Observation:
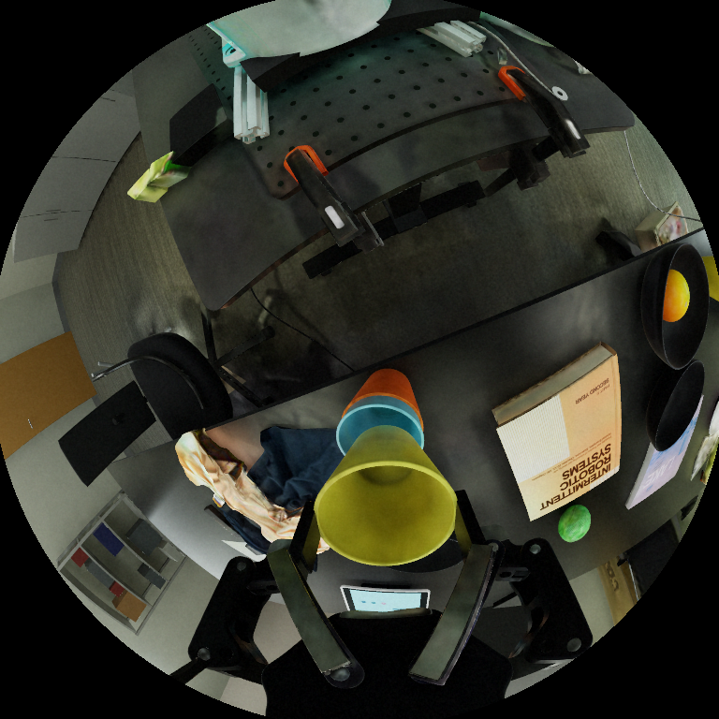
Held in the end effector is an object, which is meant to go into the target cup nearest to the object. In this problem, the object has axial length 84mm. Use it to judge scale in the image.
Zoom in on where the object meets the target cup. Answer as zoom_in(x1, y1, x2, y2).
zoom_in(280, 360, 530, 610)
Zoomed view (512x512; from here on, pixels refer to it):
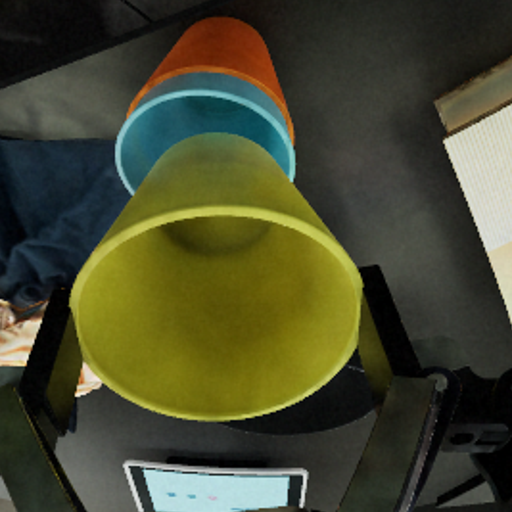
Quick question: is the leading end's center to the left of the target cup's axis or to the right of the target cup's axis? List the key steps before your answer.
Leading end at (215, 194), target cup at (203, 167)
Gap along the axis ≈ 17.3 mm
Pushed straight in, it lands at (219, 168)
Its miss has a component of 15.6 px to the right
Scale that way ≈ 2.33 px/mm
Offset = 15.6 / 2.33 = 6.7 mm
Final answer: Right
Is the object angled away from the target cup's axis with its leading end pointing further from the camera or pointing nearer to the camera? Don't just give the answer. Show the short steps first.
If it were straight, the object would be seen about 43° from end-on
It's seen about 27° from end-on
Its rear end leans 43 - 27 = 16° nearer to the camera, so its leading end points further from the camera
Final answer: Further
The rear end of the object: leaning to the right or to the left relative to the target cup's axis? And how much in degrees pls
Right, 4°
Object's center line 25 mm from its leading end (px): (216, 225)
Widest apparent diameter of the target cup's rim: 171 px
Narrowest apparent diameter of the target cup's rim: 129 px
